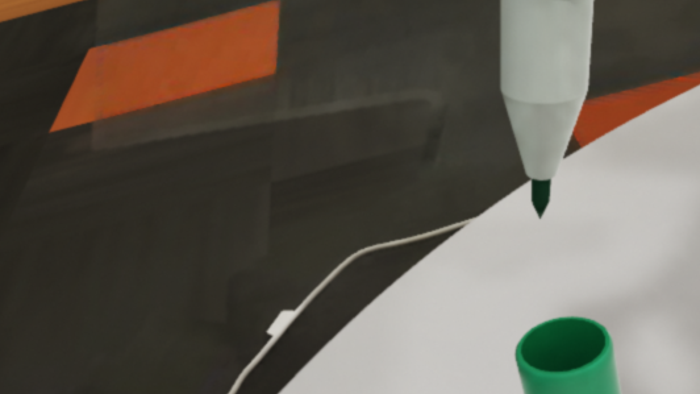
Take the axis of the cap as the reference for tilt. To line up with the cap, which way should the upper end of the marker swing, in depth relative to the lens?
Toward the lens
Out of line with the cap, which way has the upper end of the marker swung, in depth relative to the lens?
Away from the lens
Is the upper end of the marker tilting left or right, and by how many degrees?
Right, 12 degrees
